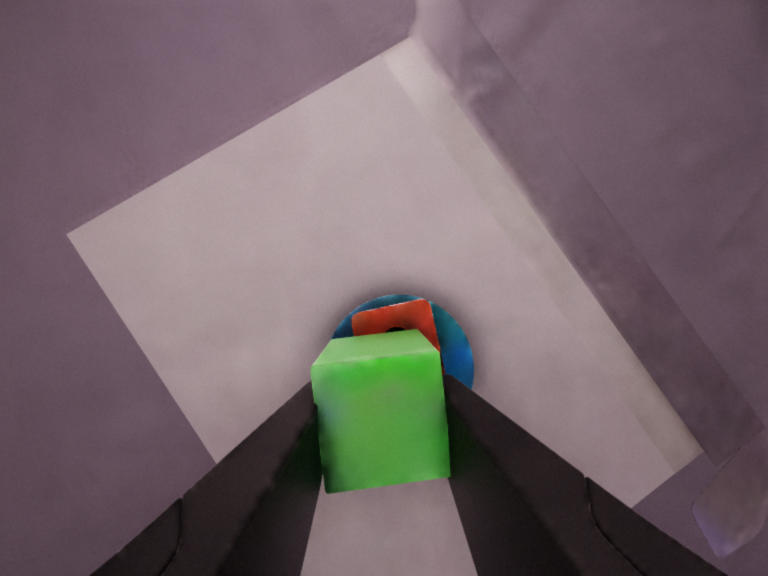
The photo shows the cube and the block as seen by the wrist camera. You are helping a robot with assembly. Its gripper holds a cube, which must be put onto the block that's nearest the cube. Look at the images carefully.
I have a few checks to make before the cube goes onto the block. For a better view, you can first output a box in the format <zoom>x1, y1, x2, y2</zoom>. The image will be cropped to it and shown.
<zoom>250, 190, 570, 510</zoom>
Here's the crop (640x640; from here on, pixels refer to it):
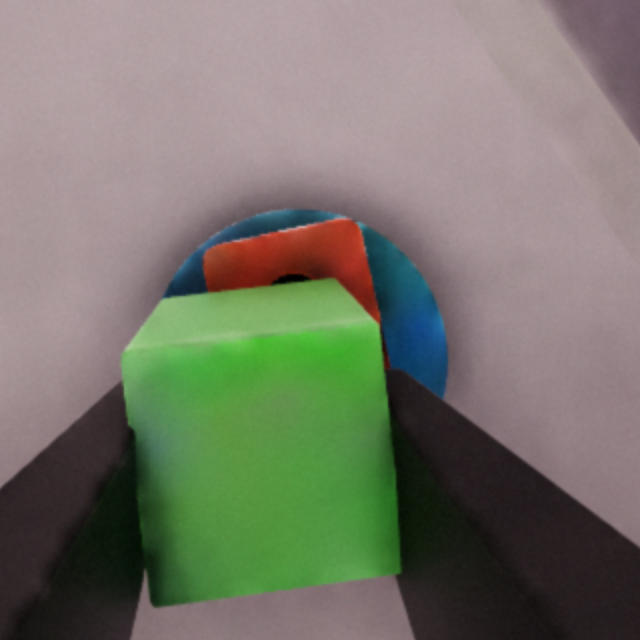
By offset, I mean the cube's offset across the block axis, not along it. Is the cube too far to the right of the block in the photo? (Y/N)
N
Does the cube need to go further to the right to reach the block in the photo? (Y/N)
Y
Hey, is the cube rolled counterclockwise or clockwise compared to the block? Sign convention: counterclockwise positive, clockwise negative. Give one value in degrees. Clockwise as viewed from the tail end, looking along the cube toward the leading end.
-5.4
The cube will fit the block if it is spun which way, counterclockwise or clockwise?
counterclockwise
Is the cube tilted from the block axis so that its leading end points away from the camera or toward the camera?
toward
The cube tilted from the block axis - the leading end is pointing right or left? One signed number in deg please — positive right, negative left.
+1.3
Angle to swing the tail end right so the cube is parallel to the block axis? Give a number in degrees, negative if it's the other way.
+1.3
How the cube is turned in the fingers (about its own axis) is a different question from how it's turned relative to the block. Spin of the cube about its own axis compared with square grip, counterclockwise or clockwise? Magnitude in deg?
counterclockwise, 5.1°
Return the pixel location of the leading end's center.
[259, 374]
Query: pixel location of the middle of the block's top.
[308, 369]
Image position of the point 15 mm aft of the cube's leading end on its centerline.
[261, 416]
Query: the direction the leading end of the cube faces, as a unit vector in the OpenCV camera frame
[-0.04, -0.02, 1.00]
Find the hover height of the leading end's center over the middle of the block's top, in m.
0.001 m
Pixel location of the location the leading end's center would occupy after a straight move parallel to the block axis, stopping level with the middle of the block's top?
[258, 372]
